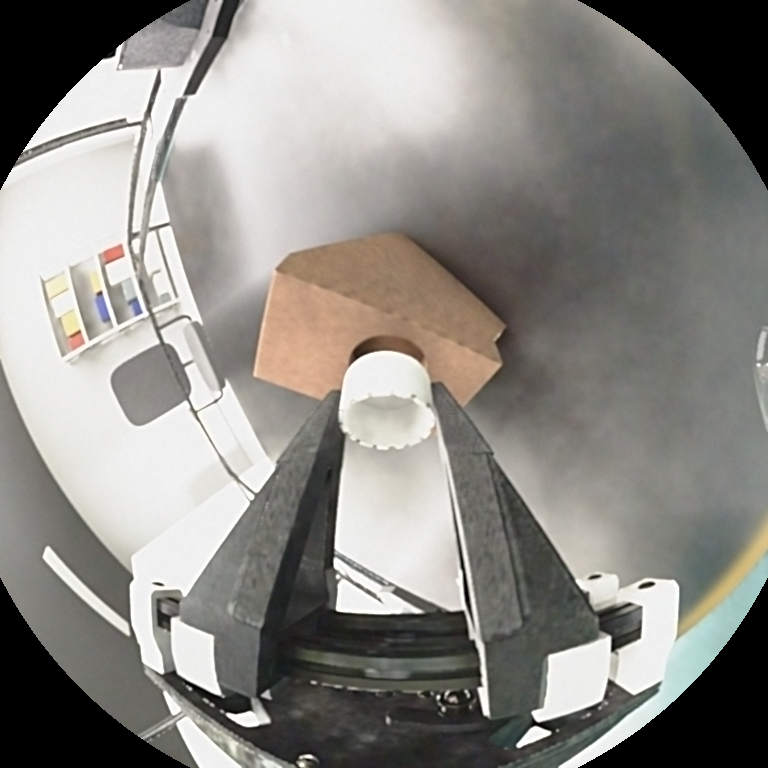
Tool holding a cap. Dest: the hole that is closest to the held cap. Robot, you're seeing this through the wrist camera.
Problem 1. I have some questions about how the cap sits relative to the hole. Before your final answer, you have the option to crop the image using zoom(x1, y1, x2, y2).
zoom(280, 260, 460, 440)
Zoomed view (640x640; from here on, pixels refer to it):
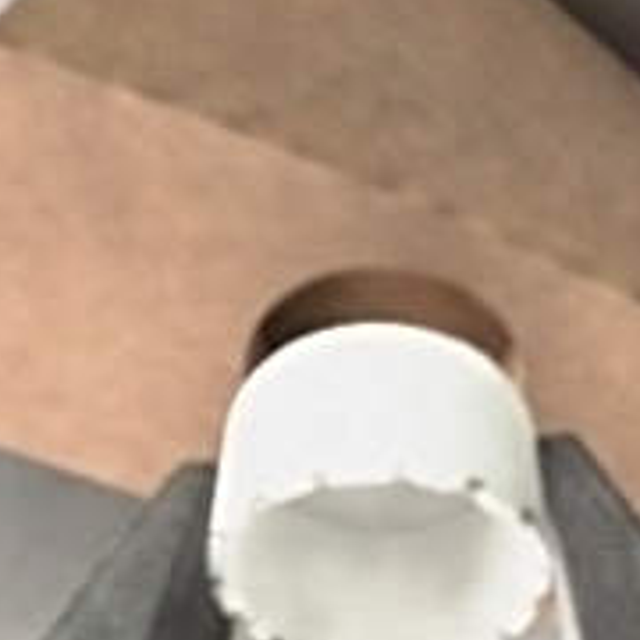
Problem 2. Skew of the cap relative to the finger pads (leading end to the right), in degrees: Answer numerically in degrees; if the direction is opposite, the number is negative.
0
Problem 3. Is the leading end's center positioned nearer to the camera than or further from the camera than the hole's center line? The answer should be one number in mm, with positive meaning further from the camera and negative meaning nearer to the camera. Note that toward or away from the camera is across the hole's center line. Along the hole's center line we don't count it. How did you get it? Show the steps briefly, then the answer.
Leading end at (382, 434), hole at (382, 380)
Gap along the axis ≈ 12.6 mm
Pushed straight in, it lands at (388, 354)
Its miss has a component of 26.5 px nearer to the camera
Scale that way ≈ 6.96 px/mm
Offset = 26.5 / 6.96 = 3.8 mm
Final answer: -3.8
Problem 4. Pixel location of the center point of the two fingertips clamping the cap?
(376, 456)
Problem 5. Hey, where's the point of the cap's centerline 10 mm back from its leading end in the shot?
(381, 511)
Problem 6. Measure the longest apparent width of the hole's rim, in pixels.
279
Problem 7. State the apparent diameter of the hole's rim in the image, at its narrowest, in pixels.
212
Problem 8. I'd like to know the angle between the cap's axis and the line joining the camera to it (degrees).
46
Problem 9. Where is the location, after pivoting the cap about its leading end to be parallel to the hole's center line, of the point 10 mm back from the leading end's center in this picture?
(378, 508)
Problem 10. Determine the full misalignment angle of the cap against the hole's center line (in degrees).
3
